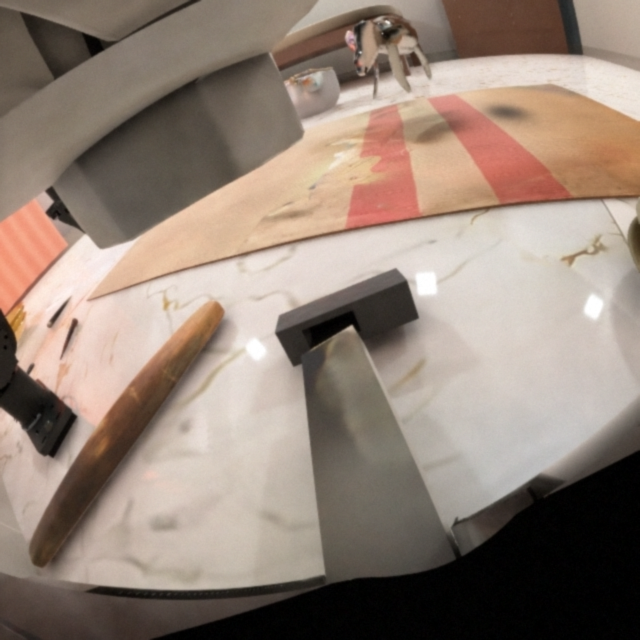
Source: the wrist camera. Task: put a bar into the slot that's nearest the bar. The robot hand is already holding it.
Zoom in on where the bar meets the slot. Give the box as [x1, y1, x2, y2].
[200, 260, 490, 550]
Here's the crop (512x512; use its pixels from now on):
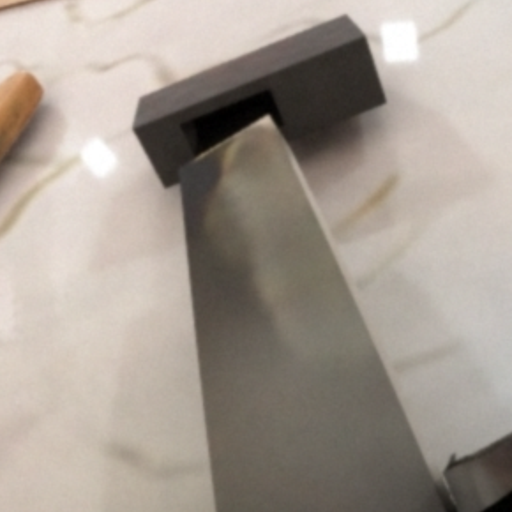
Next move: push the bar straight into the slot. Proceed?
Not yet. Tilt the bar's tail end 5° to the left, pivoting on its leading end. Roll it 9° clockwise, as seen from its tail end. Then guide it straight in.
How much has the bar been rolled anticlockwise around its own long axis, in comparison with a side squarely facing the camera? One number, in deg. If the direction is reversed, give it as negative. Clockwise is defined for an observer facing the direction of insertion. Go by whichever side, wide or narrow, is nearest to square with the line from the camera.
17
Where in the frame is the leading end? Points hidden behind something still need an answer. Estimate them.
(234, 158)
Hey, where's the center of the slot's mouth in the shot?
(232, 124)
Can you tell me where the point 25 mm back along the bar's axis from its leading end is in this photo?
(245, 198)
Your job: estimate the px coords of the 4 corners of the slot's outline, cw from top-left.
(179, 124), (269, 88), (284, 125), (196, 159)
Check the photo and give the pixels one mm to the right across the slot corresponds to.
2.8
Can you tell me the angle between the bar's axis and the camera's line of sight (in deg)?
29
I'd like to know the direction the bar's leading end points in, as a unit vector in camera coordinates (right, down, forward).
[-0.10, -0.38, 0.92]
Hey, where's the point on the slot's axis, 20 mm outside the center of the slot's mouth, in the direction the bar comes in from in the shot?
(235, 151)
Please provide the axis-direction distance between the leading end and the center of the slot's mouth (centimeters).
2.39
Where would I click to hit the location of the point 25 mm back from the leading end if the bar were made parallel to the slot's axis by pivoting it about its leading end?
(238, 200)
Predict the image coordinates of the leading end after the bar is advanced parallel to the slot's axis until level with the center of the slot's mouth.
(230, 125)
